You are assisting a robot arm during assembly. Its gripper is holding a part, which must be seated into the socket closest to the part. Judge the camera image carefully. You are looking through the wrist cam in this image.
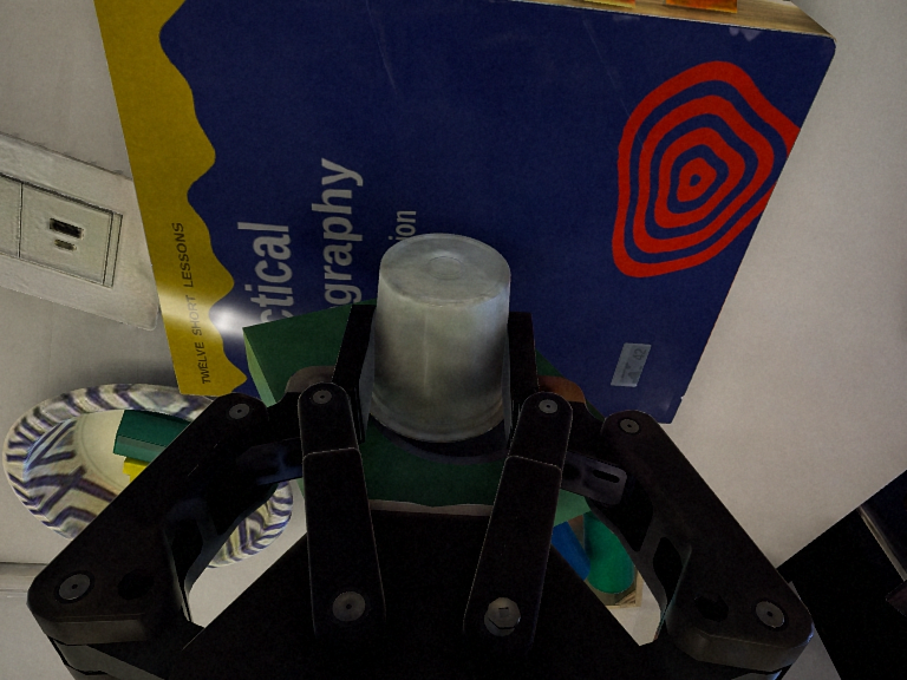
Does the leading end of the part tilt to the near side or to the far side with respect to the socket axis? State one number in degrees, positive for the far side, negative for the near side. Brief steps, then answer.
If it were straight, the part would be seen about 50° from end-on
It's seen about 46° from end-on
Its rear end leans 50 - 46 = 4° to the near side, so its leading end points to the far side
Answer: +4
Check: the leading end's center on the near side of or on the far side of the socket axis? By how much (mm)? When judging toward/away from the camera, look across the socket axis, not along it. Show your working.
Leading end at (437, 383), socket at (456, 396)
Gap along the axis ≈ 1.8 mm
Pushed straight in, it lands at (437, 387)
Its miss has a component of 8.1 px to the far side
Scale that way ≈ 2.04 px/mm
Offset = 8.1 / 2.04 = 4.0 mm
Answer: Far side, 4.0 mm
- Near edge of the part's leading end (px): (431, 442)
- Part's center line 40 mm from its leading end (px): (445, 281)
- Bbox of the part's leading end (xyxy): [359, 333, 514, 442]
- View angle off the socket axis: 48°
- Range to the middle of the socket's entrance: 20.4 cm
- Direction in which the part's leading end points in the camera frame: [-0.07, 0.76, 0.64]
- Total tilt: 3°
